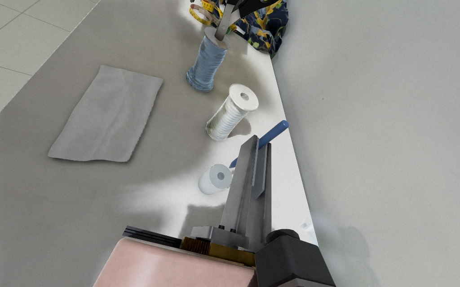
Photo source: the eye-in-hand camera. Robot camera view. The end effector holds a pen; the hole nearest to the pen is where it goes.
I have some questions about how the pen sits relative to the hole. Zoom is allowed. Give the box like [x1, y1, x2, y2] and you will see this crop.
[180, 110, 280, 210]
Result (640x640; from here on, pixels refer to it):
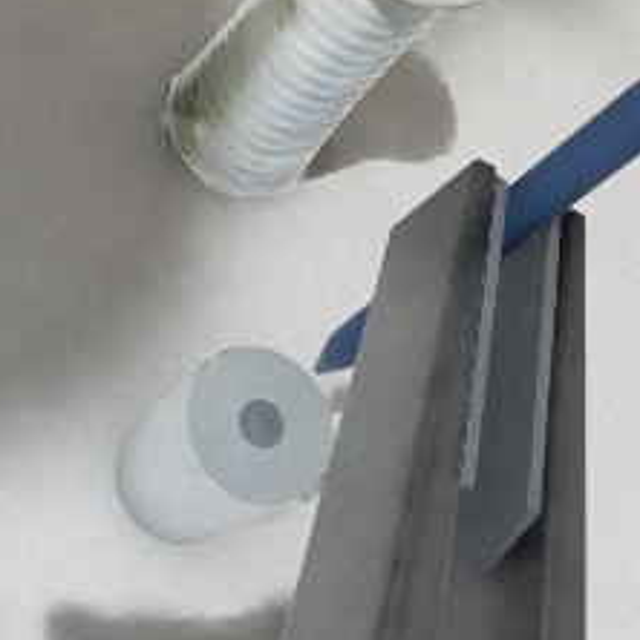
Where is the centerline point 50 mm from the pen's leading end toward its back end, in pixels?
[457, 260]
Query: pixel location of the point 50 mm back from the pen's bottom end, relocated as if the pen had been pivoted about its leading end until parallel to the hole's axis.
[458, 279]
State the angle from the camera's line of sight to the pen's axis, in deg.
37°
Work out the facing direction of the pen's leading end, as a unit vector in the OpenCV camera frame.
[-0.48, 0.49, 0.73]
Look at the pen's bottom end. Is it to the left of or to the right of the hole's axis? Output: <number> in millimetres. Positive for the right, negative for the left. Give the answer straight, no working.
-1.9
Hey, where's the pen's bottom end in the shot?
[314, 372]
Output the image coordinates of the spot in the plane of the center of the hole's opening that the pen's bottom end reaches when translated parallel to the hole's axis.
[254, 411]
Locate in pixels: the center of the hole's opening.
[261, 423]
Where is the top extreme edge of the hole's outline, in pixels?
[262, 399]
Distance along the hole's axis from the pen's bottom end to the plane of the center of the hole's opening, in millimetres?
28.7 mm
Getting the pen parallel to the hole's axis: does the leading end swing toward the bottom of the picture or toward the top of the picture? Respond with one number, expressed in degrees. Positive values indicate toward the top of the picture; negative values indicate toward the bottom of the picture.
4
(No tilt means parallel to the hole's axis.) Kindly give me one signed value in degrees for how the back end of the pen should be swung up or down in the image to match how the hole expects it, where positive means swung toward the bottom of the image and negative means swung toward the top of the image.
+4°
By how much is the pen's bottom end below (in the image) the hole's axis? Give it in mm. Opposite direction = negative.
-2.5
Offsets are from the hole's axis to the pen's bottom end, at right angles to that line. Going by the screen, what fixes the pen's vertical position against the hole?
Bring it lower
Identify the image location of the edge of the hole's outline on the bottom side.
[261, 448]
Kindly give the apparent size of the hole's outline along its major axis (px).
51 px
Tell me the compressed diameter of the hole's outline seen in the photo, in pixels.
44 px
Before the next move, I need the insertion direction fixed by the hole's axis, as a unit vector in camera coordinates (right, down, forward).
[-0.48, 0.43, 0.77]
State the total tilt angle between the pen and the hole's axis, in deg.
4°
